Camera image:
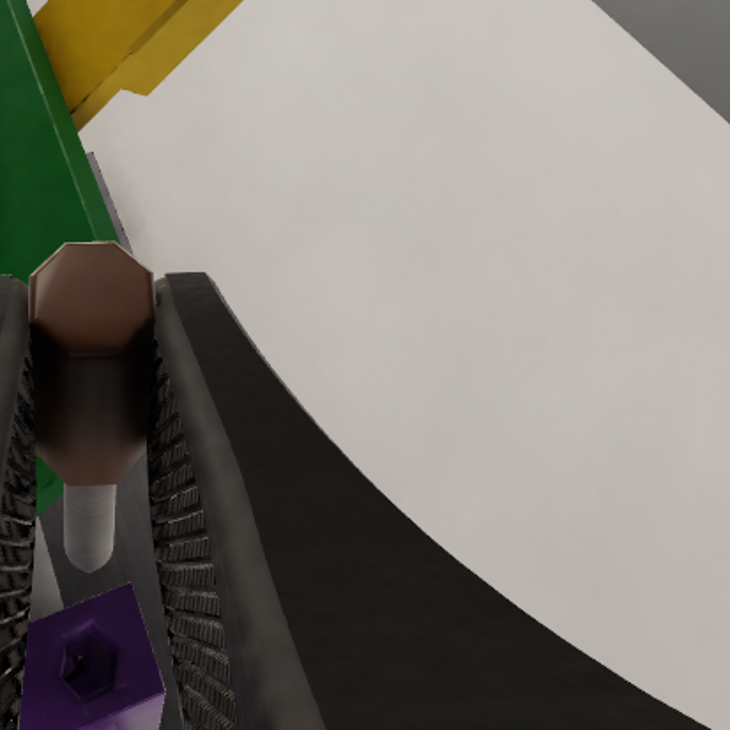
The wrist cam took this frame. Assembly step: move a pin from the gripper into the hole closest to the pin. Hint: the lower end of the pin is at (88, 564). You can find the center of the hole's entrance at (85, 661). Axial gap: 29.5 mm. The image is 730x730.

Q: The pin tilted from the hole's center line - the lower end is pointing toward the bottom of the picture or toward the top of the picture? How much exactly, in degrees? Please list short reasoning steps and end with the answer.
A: Lower end at (88, 564)
50 mm back along its center line: (91, 350)
If it were straight, that would be at (92, 381)
The difference has a component of 32.4 px toward the top of the picture
At about 10.37 px/mm, that's 32.4 / 10.37 = 3.1 mm
Its back end leans asin(3.1 / 50) = 4° that way, so its lower end points toward the bottom of the picture
Answer: down, 4 degrees
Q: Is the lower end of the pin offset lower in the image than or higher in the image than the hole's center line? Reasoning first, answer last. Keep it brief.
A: Lower end at (88, 564), hole at (85, 661)
Gap along the axis ≈ 29.5 mm
Pushed straight in, it lands at (87, 636)
Its miss has a component of 24.5 px toward the top of the picture
Scale that way ≈ 8.6 px/mm
Offset = 24.5 / 8.6 = 2.8 mm
Answer: higher
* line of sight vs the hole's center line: 14 degrees
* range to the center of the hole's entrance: 19.3 cm
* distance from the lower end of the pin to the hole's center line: 2.9 mm
